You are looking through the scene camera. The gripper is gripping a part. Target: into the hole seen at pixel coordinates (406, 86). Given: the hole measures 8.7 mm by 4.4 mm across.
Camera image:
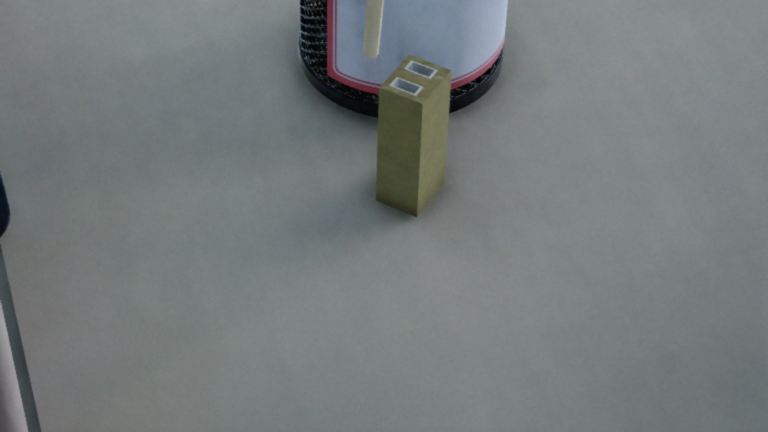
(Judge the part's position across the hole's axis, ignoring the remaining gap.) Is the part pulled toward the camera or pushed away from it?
pushed

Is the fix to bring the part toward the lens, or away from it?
Toward the lens, 4.7 mm.

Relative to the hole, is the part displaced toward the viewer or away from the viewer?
Away from the viewer

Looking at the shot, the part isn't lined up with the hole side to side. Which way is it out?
Left

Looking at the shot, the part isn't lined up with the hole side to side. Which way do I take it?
Right

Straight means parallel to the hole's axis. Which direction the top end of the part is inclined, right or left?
It is inclined to the right.

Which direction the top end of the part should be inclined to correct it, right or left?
It should be inclined to the left.

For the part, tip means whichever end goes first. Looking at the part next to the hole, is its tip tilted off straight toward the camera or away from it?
Its tip is tilted off toward the camera.

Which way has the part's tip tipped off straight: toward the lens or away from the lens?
Toward the lens, by 7°.

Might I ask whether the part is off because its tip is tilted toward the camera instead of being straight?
Yes
